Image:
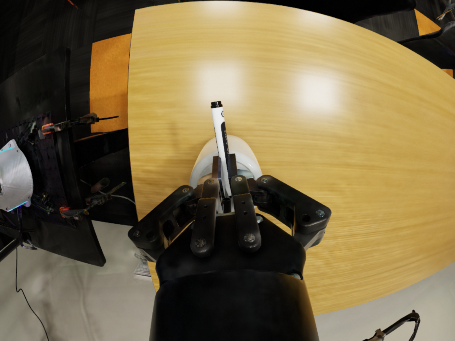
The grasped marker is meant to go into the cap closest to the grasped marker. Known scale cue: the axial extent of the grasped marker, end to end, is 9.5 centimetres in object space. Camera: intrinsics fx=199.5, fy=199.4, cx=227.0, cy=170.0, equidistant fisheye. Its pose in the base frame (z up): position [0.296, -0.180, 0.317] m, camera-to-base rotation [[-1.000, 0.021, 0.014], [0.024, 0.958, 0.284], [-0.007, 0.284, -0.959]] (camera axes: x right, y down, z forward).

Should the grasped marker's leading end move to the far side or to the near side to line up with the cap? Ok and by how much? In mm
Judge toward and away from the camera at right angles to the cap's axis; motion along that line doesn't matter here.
Unclear from this view: probably between 5.0 mm to the far side and 16.0 mm to the far side. A closer look or another angle would help.
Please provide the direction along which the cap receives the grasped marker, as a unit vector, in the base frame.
[0.00, 1.00, 0.01]
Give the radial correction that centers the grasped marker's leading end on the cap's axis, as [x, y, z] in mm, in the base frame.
[4.4, 0.1, -7.3]
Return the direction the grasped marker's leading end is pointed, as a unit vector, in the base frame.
[-0.12, 0.99, -0.07]
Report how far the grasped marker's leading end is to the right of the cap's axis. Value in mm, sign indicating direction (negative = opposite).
4.3
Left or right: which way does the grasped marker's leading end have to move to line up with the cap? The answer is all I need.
left
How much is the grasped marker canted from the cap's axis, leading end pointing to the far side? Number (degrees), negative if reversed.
5
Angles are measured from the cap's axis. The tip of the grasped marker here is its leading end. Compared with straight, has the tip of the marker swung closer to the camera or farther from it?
farther
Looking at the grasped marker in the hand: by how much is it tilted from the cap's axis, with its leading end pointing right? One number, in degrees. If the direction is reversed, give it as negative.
7
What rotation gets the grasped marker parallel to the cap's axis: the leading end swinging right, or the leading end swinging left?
left
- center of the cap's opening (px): [226, 199]
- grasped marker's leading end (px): [230, 198]
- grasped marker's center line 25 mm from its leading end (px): [227, 175]
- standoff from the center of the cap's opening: 3.9 mm
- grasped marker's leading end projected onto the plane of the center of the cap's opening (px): [230, 202]
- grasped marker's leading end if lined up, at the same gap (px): [226, 195]
